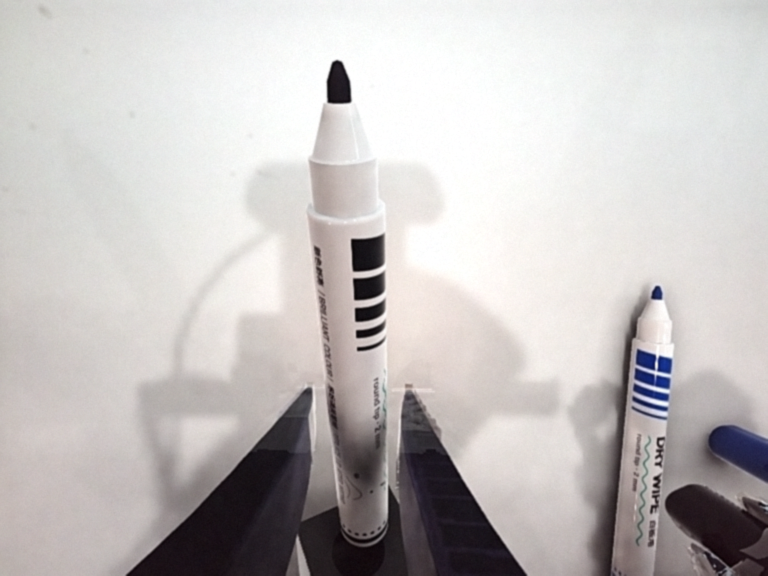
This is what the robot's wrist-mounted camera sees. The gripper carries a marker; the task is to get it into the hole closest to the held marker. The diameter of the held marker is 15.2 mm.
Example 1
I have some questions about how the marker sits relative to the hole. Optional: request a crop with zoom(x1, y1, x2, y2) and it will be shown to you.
zoom(310, 326, 560, 576)
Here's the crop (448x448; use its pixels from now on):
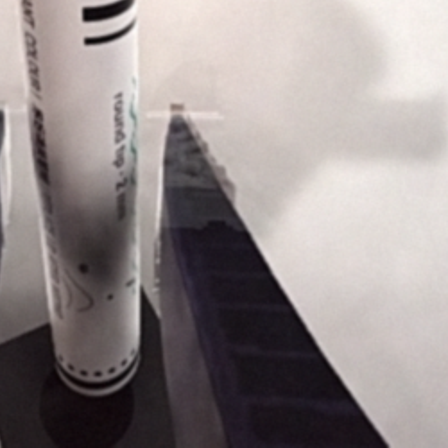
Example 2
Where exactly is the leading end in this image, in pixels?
(98, 365)
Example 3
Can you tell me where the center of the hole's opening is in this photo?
(86, 401)
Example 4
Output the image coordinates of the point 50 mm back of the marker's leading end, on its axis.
(87, 183)
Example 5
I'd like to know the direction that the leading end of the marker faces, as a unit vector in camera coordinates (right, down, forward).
[0.01, 0.85, 0.53]
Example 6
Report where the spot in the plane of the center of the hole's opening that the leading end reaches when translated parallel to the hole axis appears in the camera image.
(98, 369)
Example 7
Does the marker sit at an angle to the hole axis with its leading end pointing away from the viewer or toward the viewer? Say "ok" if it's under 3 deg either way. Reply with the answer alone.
ok
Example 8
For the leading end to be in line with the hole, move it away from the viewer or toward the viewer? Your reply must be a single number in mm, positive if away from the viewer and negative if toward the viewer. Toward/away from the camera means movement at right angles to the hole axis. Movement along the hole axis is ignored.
-5.7
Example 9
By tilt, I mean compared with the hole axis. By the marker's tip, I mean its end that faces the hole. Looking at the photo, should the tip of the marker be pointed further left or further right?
It should be pointed further left.
